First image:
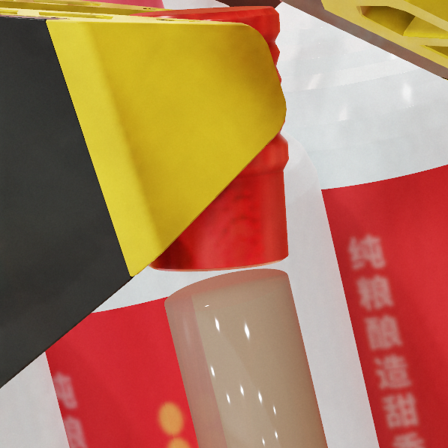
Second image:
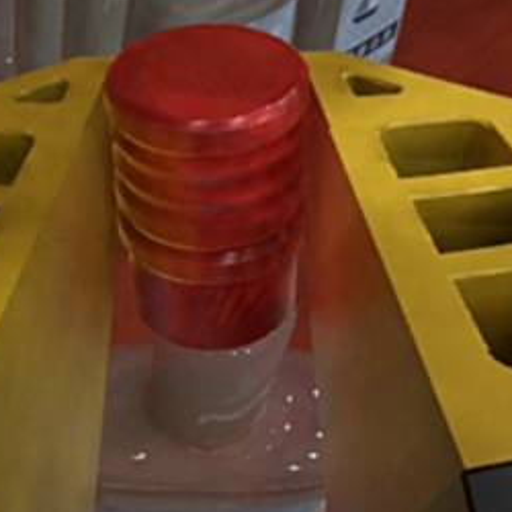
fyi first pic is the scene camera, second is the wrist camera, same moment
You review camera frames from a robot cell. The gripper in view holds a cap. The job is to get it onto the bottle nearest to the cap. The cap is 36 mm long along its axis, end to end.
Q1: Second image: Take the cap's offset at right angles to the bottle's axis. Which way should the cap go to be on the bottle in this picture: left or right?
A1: right
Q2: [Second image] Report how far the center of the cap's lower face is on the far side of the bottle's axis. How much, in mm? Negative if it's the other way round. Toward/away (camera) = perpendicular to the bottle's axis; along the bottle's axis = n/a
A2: -0.7
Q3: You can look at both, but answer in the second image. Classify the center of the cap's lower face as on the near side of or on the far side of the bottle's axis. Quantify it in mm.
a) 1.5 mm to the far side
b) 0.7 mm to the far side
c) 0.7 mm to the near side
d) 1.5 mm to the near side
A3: c
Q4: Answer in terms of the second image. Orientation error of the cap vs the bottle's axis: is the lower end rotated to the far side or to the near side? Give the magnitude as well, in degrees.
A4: 8° to the near side
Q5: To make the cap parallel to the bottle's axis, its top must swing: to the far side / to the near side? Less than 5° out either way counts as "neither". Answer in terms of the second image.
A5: near side
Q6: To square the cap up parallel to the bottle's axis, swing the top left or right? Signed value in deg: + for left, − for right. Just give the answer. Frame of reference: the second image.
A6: -9
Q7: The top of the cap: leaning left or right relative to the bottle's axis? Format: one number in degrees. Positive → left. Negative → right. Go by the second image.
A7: 9
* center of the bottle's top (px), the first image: (226, 289)
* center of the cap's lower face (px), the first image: (217, 263)
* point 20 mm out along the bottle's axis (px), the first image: (195, 158)
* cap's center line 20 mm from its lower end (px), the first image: (208, 125)
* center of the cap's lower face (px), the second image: (214, 295)
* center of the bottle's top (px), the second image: (228, 307)
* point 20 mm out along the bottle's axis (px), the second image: (248, 222)
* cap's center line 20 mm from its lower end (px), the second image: (210, 183)
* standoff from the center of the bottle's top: 3.6 mm
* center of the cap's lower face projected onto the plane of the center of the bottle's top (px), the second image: (211, 308)
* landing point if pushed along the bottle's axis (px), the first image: (223, 286)
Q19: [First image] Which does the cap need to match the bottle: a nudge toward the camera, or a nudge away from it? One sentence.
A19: It needs a nudge toward the camera.
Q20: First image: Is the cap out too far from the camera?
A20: Yes
